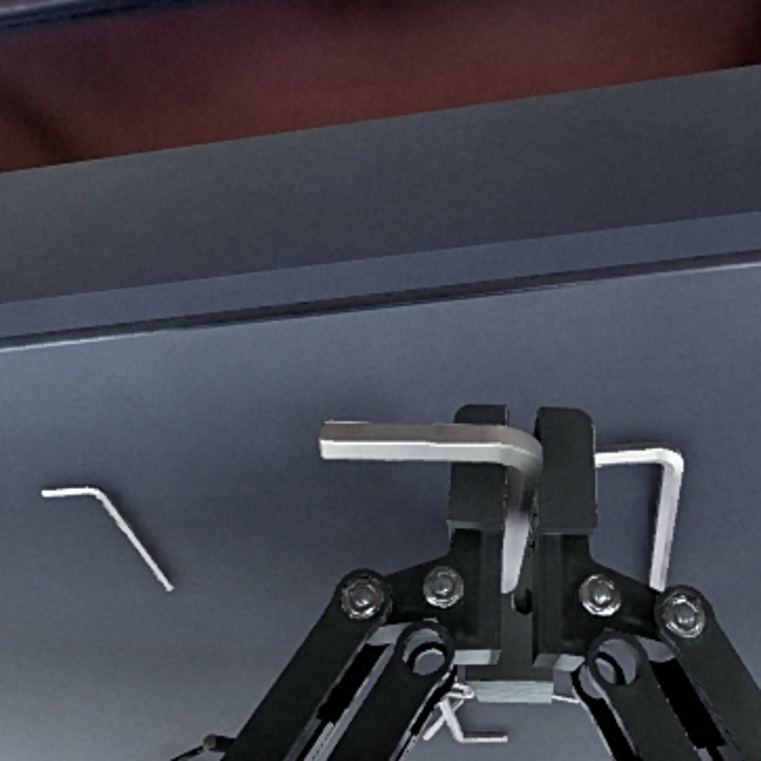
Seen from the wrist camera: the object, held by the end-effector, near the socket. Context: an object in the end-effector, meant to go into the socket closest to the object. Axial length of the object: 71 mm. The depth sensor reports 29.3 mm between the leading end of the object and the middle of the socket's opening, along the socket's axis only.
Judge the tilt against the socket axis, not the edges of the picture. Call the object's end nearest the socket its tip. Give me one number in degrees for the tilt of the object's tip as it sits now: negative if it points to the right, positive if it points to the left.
+5°
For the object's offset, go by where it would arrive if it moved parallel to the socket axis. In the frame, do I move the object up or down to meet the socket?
up
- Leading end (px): (504, 581)
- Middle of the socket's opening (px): (524, 601)
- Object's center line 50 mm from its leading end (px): (518, 497)
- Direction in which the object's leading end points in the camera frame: [0.03, 0.50, 0.86]
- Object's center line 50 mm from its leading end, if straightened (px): (489, 494)
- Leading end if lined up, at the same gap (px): (522, 568)
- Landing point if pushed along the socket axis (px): (510, 612)
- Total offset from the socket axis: 5 mm
